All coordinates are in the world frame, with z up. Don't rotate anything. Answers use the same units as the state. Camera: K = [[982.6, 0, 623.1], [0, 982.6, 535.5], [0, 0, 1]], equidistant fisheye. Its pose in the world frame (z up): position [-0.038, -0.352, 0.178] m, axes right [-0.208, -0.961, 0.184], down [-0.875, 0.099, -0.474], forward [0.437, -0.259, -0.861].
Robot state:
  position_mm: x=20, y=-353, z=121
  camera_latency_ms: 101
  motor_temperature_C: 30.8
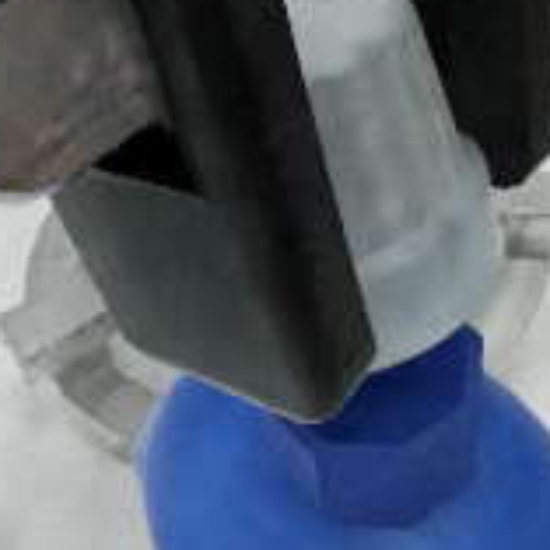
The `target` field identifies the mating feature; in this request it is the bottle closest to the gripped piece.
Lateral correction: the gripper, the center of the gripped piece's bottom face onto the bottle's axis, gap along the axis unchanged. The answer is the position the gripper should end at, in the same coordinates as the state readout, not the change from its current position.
x=13, y=-354, z=121
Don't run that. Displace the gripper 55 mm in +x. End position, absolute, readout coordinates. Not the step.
x=75, y=-353, z=121
